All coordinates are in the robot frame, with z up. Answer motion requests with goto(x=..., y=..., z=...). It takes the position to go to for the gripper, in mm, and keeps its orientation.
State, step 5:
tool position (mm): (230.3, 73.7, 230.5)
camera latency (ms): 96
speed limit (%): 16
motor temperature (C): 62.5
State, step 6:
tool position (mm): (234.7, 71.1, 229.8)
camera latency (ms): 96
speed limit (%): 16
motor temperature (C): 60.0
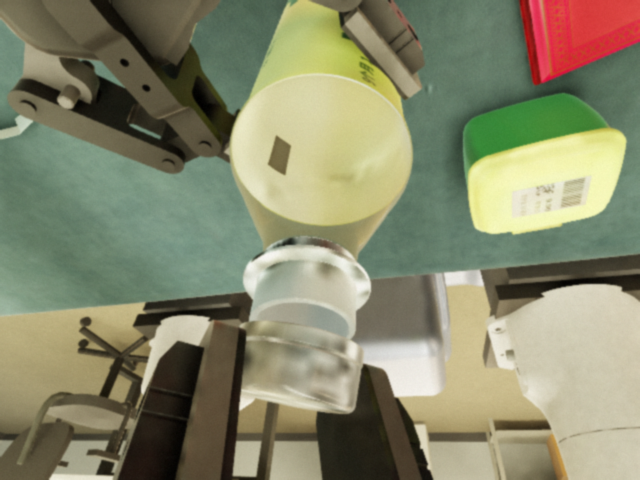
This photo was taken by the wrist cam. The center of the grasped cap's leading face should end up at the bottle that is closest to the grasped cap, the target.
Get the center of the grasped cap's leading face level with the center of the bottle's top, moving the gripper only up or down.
goto(x=234.7, y=71.1, z=225.8)

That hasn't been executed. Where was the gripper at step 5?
(230.3, 73.7, 230.5)
